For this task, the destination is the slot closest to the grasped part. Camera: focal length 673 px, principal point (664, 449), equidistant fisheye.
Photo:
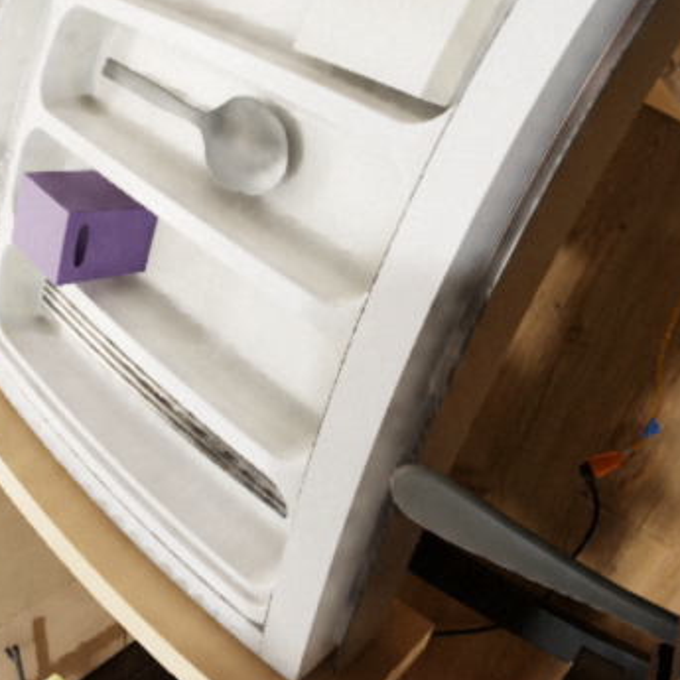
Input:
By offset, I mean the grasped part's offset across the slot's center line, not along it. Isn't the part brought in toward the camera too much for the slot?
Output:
Yes
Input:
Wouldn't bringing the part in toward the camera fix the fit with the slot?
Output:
No
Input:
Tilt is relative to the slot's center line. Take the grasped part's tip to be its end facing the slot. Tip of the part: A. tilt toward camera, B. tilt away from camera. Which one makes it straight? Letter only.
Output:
B
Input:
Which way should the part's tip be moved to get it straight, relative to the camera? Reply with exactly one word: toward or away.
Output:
away
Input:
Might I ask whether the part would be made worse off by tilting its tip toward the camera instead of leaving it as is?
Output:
Yes
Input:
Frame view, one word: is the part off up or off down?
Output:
up
